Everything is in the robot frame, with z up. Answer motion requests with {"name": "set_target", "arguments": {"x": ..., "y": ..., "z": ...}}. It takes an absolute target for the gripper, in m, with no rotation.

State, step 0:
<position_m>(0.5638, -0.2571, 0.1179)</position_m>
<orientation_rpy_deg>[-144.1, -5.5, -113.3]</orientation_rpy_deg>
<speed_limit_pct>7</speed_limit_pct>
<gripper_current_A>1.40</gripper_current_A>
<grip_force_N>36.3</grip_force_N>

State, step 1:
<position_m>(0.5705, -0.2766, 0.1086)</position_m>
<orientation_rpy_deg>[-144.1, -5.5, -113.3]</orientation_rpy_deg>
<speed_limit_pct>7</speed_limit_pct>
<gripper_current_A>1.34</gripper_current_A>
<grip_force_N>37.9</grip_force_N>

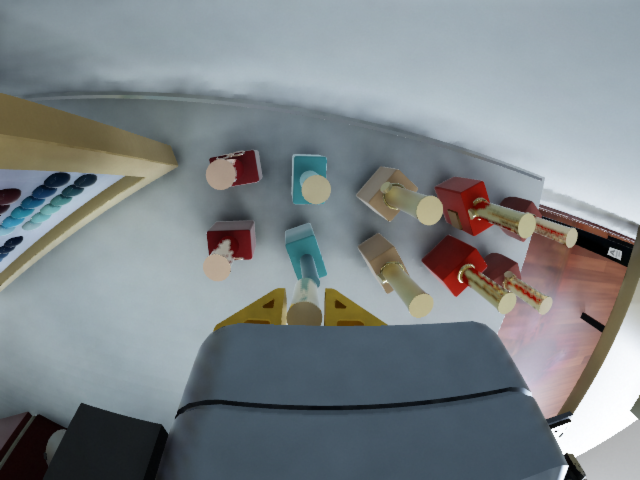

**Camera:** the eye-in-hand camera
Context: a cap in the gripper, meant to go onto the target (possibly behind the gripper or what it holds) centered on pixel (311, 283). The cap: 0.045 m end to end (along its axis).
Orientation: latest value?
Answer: [-144.1, -5.5, -113.3]
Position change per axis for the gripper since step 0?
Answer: (0.0067, -0.0195, -0.0093)
